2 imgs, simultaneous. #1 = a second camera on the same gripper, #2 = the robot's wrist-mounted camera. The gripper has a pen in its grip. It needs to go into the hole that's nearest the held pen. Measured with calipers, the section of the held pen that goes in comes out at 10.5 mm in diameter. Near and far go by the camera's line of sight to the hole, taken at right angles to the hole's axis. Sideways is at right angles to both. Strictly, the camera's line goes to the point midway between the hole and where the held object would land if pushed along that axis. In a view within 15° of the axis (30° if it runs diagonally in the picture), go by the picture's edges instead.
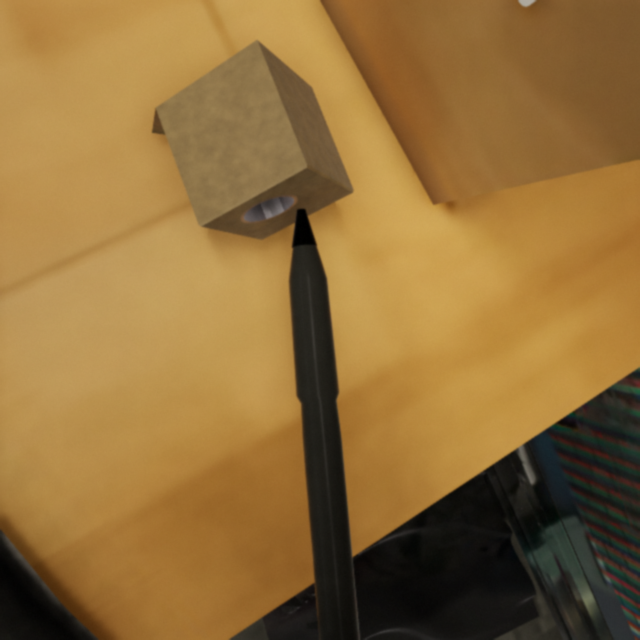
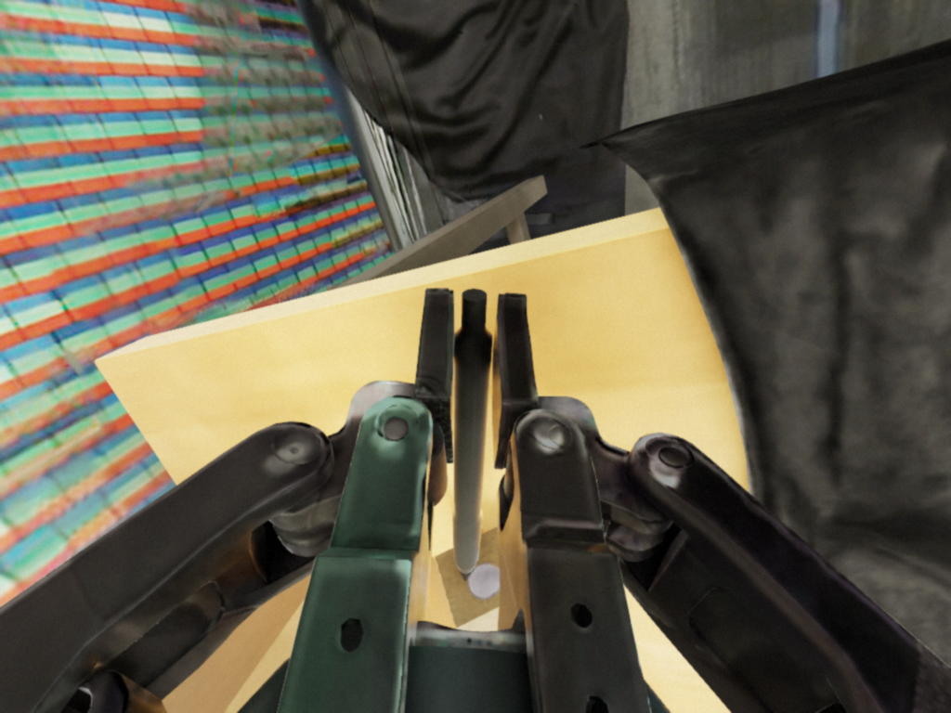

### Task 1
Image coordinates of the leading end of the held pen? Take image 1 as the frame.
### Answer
[301, 209]
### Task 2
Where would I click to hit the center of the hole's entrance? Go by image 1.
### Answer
[269, 209]
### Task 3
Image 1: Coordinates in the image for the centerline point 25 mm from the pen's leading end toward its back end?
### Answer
[309, 305]
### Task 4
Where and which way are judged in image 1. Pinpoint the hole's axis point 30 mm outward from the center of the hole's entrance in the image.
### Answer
[310, 316]
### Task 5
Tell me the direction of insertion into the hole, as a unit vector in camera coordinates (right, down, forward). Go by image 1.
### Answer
[-0.36, -0.93, 0.12]
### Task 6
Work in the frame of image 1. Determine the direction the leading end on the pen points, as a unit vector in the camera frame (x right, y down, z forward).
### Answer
[-0.09, -1.00, 0.04]
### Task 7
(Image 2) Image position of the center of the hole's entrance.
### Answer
[484, 580]
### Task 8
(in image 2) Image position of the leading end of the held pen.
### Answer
[465, 578]
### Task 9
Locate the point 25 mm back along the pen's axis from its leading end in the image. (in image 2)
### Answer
[466, 547]
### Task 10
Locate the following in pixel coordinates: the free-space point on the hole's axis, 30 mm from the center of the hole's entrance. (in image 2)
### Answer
[466, 549]
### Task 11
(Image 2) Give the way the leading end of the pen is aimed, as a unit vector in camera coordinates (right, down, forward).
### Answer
[-0.03, 0.78, 0.62]
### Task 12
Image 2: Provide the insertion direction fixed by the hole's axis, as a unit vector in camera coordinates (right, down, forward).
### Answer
[0.25, 0.72, 0.65]
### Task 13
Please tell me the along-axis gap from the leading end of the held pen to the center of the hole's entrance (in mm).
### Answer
3.1 mm
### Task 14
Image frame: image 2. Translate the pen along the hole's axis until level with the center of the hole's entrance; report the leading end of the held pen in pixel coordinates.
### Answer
[467, 581]
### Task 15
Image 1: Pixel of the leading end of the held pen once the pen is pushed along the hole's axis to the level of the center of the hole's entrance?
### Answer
[296, 198]
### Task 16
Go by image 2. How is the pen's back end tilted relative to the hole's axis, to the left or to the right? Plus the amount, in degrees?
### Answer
right, 16°
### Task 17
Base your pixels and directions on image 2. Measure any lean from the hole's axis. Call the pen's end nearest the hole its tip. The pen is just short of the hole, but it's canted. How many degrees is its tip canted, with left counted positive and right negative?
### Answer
+16°
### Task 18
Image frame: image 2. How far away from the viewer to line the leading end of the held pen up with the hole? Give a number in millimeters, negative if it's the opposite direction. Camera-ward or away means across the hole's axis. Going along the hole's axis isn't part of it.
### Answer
-4.3
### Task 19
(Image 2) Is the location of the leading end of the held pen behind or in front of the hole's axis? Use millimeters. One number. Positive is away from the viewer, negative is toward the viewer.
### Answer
4.3
